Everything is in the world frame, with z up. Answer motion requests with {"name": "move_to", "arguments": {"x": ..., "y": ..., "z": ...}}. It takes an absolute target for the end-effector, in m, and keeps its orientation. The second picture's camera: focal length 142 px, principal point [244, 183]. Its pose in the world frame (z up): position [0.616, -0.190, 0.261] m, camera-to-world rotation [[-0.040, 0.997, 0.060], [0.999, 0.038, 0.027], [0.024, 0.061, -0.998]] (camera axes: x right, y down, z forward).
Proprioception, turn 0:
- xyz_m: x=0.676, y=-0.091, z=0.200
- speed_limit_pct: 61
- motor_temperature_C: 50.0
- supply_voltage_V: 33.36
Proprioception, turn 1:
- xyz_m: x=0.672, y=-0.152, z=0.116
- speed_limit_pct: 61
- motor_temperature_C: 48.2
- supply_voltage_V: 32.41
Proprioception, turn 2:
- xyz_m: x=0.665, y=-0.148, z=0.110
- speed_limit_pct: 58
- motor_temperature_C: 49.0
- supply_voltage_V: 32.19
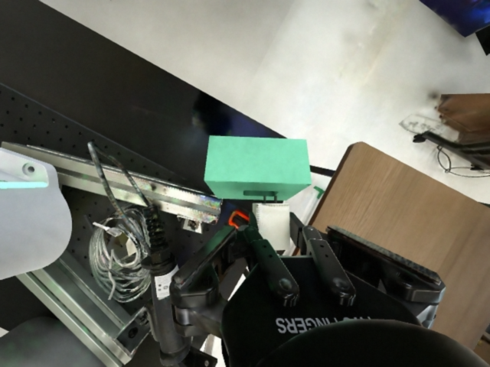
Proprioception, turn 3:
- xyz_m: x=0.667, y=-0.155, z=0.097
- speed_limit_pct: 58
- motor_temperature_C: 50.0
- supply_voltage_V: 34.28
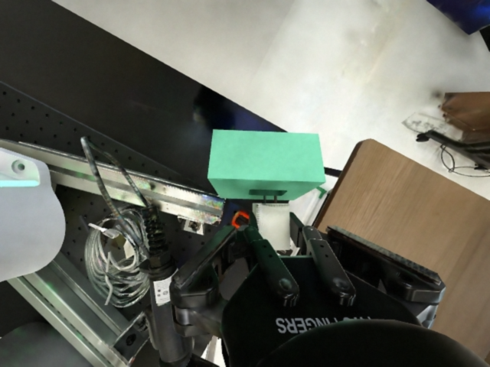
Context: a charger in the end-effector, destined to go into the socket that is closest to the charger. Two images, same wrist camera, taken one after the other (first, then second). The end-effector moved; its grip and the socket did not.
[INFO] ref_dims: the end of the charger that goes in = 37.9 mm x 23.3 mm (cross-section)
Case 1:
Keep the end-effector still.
{"name": "move_to", "arguments": {"x": 0.667, "y": -0.155, "z": 0.097}}
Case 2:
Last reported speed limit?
58%
